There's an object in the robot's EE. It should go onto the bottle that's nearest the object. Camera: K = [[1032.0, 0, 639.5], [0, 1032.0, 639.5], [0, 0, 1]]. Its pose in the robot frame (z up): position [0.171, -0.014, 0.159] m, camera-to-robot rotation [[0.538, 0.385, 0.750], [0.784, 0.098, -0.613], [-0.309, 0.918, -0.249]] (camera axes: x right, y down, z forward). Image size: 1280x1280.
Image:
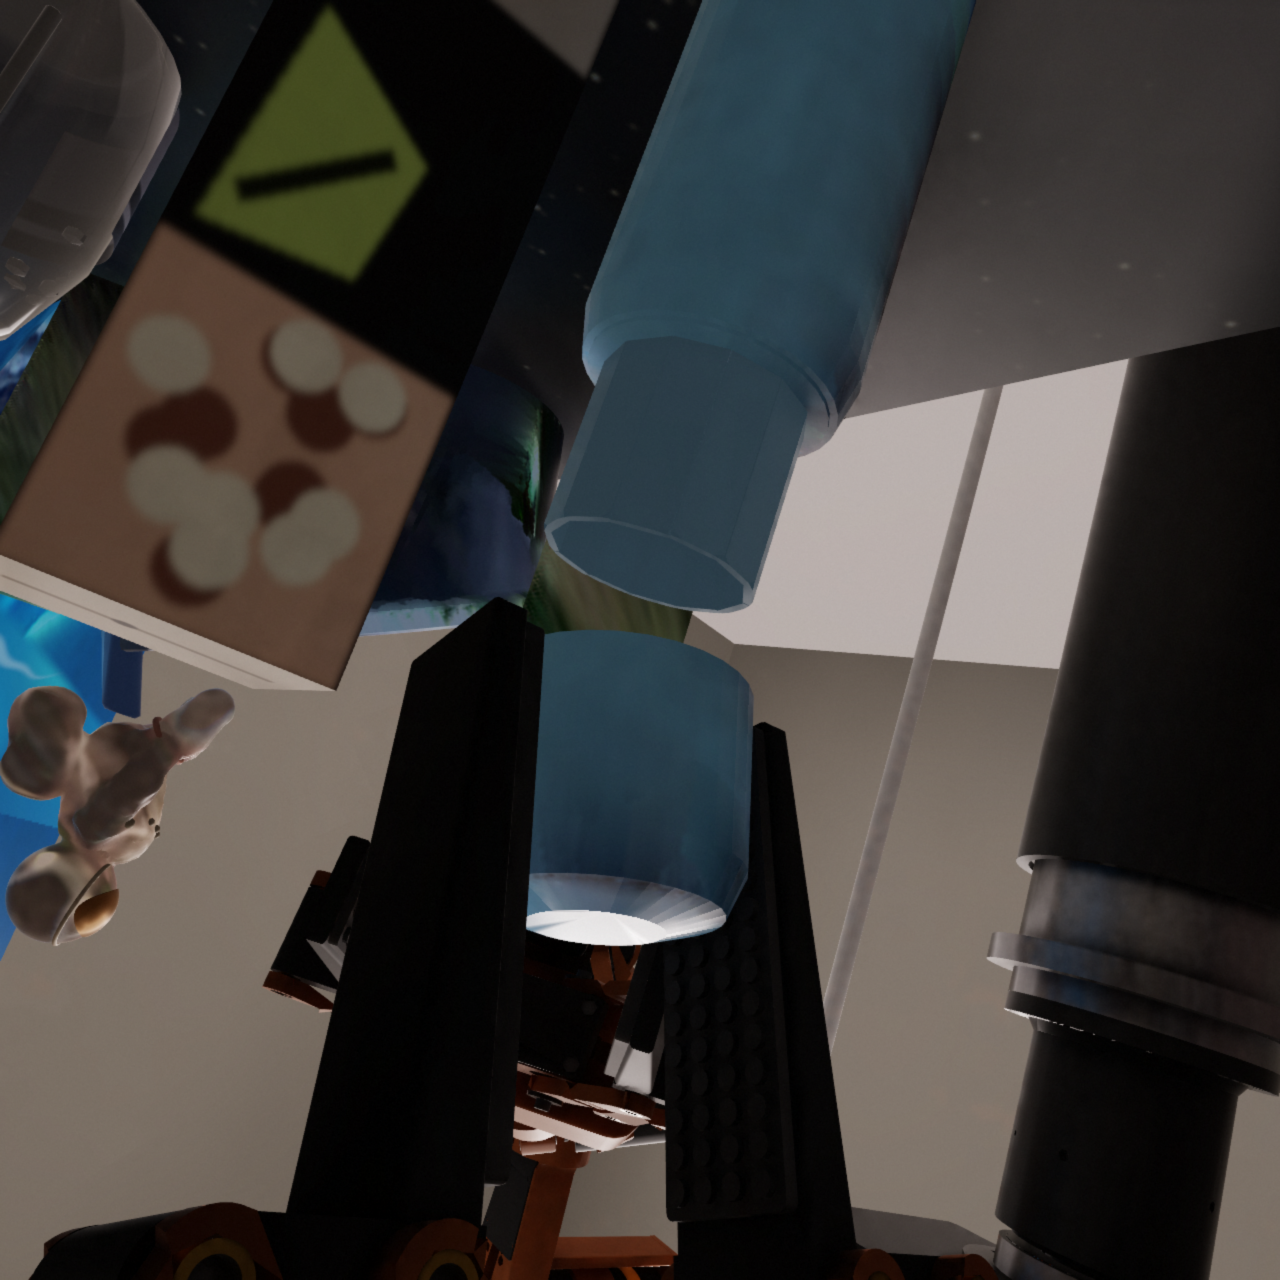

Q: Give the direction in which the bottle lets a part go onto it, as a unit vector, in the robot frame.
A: [0.00, 0.00, -1.00]

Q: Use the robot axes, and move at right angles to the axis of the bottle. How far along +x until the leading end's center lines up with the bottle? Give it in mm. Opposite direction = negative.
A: 0.3

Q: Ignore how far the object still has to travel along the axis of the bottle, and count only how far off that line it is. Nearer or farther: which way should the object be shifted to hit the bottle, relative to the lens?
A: Farther

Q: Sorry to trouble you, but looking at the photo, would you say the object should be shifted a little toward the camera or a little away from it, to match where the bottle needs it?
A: away

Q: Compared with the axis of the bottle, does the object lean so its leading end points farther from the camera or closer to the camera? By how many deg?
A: 15° farther

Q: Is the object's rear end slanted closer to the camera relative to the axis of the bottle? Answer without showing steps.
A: Yes

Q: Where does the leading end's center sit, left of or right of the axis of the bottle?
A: Right

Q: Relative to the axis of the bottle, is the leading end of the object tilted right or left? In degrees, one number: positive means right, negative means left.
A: -12
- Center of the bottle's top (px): (647, 568)
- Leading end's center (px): (616, 697)
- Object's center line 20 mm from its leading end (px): (603, 833)
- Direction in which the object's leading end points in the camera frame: [0.07, -0.87, 0.48]
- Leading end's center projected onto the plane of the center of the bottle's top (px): (659, 568)
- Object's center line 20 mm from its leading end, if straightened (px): (570, 833)
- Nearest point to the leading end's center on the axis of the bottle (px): (604, 695)
